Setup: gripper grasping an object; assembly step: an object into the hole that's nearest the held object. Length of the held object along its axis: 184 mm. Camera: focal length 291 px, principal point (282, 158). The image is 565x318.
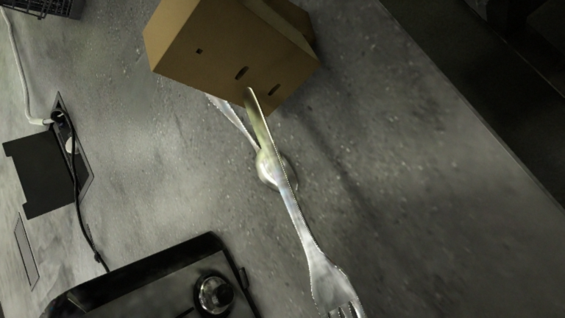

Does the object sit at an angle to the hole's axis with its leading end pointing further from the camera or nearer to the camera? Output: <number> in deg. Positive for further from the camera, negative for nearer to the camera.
+7
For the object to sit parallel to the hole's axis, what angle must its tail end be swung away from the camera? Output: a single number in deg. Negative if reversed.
+7
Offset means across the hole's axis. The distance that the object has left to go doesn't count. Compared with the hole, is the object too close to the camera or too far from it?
Too far
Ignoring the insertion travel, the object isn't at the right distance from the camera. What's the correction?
Bring it closer to the camera.
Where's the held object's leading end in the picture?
(245, 89)
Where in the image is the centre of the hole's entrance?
(241, 73)
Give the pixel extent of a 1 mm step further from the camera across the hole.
1.1
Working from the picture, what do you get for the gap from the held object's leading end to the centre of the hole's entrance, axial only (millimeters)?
8.0 mm
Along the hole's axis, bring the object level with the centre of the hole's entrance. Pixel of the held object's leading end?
(241, 81)
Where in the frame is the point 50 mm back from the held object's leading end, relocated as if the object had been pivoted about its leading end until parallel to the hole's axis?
(269, 144)
